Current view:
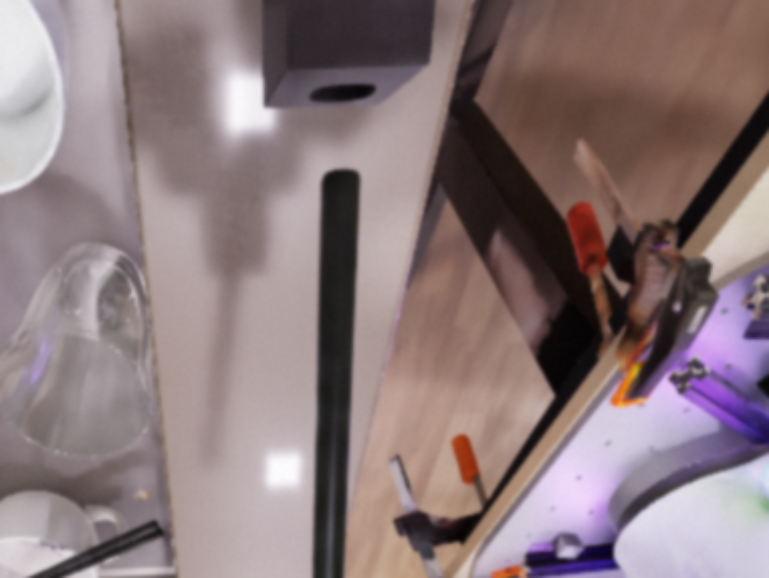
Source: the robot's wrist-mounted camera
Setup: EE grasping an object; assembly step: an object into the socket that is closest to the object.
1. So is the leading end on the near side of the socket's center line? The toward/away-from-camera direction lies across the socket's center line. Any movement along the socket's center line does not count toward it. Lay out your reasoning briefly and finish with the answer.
Leading end at (340, 172), socket at (342, 93)
Gap along the axis ≈ 14.6 mm
Pushed straight in, it lands at (344, 82)
Its miss has a component of 11.2 px to the near side
Scale that way ≈ 1.34 px/mm
Offset = 11.2 / 1.34 = 8.4 mm
Answer: Yes
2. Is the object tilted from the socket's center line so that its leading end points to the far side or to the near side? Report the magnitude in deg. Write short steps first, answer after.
Leading end at (340, 172)
50 mm back along its center line: (332, 427)
If it were straight, that would be at (330, 423)
The difference has a component of 5.8 px to the near side
At about 0.92 px/mm, that's 5.8 / 0.92 = 6.3 mm
Its rear end leans asin(6.3 / 50) = 7° that way, so its leading end points to the far side
Answer: Far side, 7°
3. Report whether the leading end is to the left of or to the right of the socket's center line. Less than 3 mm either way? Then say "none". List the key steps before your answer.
Leading end at (340, 172), socket at (342, 93)
Gap along the axis ≈ 14.6 mm
Pushed straight in, it lands at (344, 82)
Its miss has a component of 1.4 px right
Scale that way ≈ 5.22 px/mm
Offset = 1.4 / 5.22 = 0.3 mm
Answer: none
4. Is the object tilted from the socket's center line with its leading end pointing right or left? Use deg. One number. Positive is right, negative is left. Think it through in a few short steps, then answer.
Leading end at (340, 172)
50 mm back along its center line: (332, 427)
If it were straight, that would be at (330, 423)
The difference has a component of 2.0 px right
At about 4.44 px/mm, that's 2.0 / 4.44 = 0.5 mm
Its rear end leans asin(0.5 / 50) = 1° that way, so its leading end points left
Answer: -1
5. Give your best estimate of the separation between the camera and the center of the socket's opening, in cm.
16.4 cm
